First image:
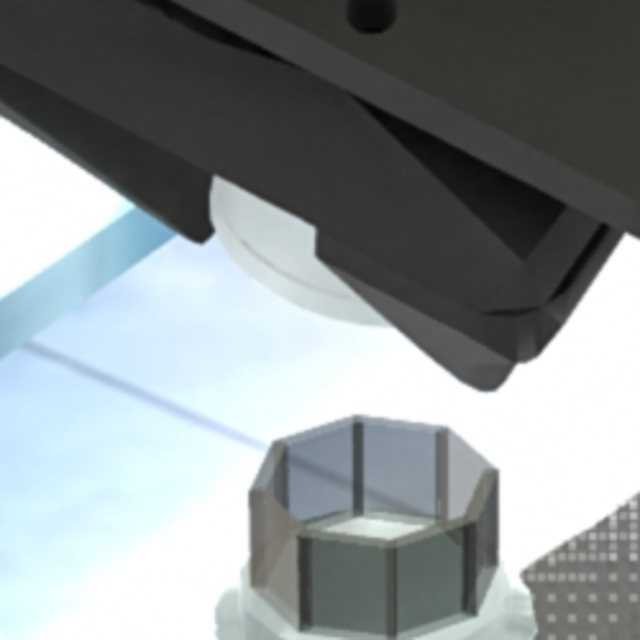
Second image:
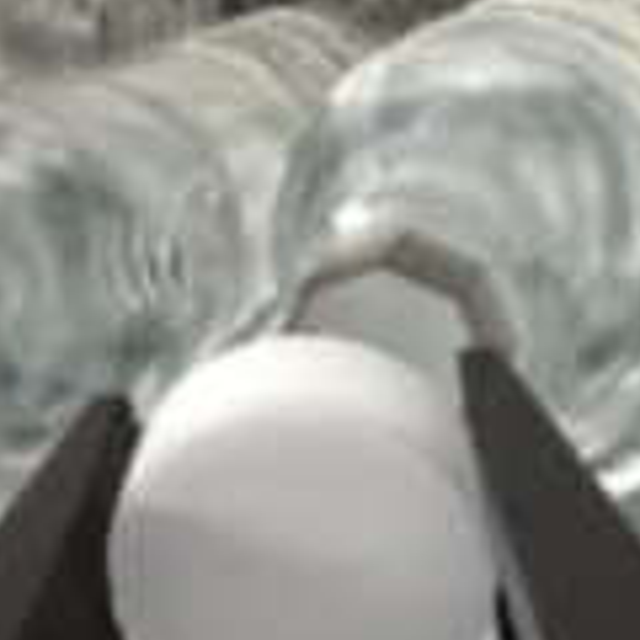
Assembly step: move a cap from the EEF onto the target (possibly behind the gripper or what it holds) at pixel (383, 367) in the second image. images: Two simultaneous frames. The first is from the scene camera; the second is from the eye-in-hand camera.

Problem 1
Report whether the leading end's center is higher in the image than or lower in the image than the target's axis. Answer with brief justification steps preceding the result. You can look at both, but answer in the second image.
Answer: Leading end at x=307, y=498, target at x=383, y=367
Gap along the axis ≈ 27.7 mm
Pushed straight on, it lands at x=385, y=383
Its miss has a component of 15.7 px down in the image
Scale that way ≈ 9.53 px/mm
Offset = 15.7 / 9.53 = 1.6 mm
So: Lower
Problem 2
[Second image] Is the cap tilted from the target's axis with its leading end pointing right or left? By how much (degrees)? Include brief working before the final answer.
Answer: Leading end at x=307, y=498
10 mm back along its center line: x=300, y=560
If it were straight, that would be at x=269, y=554
The difference has a component of 29.7 px right
At about 13.12 px/mm, that's 29.7 / 13.12 = 2.3 mm
Its back end leans asin(2.3 / 10) = 13° that way, so its leading end points left
So: 13° left
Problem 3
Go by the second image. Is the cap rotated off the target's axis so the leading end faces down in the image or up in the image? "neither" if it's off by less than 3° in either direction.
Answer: neither
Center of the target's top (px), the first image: x=374, y=479
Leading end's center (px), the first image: x=365, y=227
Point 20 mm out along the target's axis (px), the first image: x=374, y=292
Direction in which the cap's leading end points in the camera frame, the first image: [-0.18, 0.78, 0.60]
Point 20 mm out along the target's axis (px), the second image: x=330, y=443
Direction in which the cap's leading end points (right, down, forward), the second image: [0.13, -0.27, 0.95]
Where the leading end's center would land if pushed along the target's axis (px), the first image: x=365, y=488
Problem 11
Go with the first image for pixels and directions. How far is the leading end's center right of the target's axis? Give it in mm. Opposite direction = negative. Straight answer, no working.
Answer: -0.8
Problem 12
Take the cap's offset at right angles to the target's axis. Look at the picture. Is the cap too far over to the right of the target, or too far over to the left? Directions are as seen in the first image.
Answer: left
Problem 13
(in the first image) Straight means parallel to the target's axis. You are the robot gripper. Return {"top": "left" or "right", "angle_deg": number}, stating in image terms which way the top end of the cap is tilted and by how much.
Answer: {"top": "right", "angle_deg": 9}
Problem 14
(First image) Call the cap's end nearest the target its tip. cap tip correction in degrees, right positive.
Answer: 9
